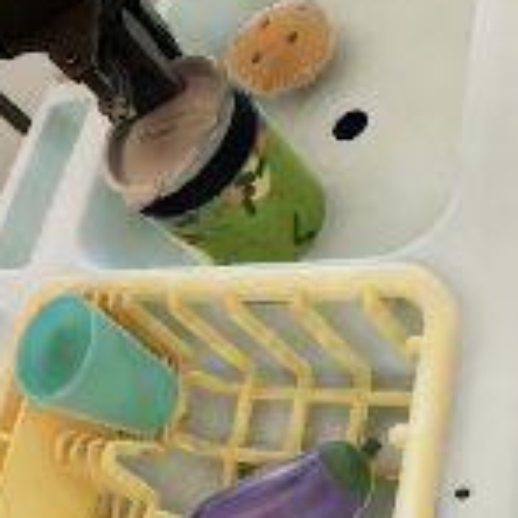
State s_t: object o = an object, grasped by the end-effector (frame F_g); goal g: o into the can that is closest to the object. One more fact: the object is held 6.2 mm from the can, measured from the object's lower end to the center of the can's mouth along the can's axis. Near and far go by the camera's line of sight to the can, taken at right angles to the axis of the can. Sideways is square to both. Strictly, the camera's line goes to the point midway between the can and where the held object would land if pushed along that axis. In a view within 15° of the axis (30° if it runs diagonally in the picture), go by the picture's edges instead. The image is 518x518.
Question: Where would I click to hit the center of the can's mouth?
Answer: x=191, y=150
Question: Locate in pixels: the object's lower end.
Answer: x=174, y=134
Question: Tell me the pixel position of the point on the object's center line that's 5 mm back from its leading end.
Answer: x=166, y=127
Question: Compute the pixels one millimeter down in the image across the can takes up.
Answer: 2.5
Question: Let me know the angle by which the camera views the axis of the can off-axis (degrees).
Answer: 53°
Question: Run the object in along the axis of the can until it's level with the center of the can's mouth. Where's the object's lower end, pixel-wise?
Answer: x=183, y=143
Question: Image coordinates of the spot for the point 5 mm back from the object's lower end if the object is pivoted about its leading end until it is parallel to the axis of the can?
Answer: x=167, y=127
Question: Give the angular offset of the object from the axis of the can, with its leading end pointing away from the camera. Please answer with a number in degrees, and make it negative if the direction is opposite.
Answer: -1
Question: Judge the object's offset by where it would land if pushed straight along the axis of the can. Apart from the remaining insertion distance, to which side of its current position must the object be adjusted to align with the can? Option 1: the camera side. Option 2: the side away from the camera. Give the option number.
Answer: 1
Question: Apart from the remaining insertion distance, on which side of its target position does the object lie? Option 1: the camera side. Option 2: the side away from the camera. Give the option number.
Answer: 2
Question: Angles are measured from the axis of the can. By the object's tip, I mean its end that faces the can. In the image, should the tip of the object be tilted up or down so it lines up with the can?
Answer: down
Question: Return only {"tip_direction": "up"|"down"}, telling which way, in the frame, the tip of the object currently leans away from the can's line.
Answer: {"tip_direction": "up"}
